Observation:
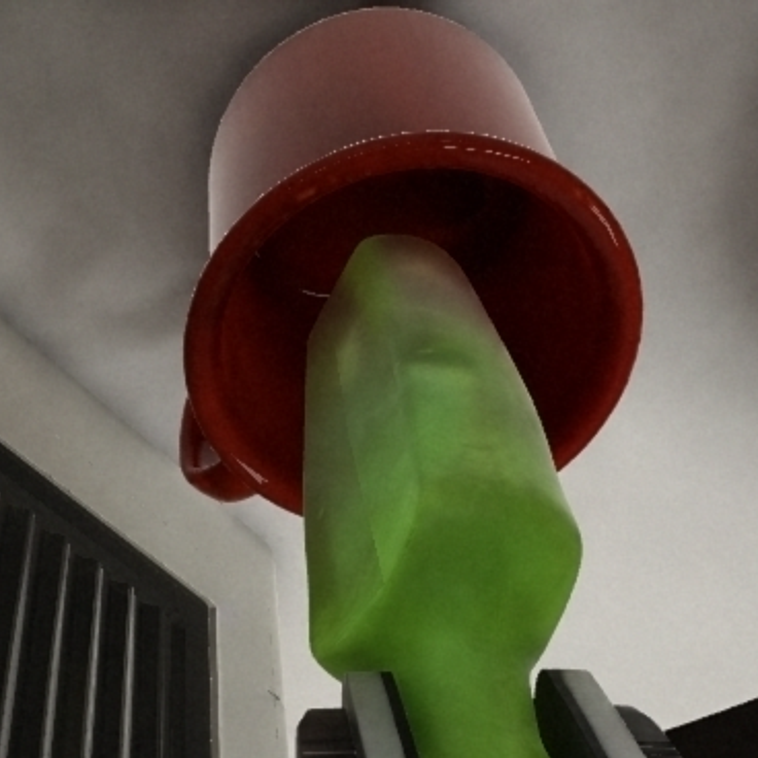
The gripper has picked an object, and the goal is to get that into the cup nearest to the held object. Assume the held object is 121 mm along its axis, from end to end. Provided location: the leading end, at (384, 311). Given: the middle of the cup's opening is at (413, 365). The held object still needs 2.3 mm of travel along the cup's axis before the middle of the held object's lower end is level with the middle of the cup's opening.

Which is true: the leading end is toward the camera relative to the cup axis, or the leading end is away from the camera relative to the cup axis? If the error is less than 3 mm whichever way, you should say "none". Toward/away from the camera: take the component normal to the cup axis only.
Toward

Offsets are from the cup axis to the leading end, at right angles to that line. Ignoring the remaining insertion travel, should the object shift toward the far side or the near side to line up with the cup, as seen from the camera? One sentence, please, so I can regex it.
It should shift toward the far side.

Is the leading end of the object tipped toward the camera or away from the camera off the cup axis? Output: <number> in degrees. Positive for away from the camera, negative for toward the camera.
1

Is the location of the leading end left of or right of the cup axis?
Left

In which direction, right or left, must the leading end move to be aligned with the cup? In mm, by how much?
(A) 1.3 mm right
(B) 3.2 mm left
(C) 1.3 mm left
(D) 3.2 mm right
D
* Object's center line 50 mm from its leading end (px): (417, 477)
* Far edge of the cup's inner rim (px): (444, 516)
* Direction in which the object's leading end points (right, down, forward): [-0.05, -0.73, 0.68]
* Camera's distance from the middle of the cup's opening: 25.1 cm
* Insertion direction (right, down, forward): [-0.06, -0.75, 0.66]
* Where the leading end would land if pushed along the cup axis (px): (383, 304)
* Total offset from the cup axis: 15.8 mm
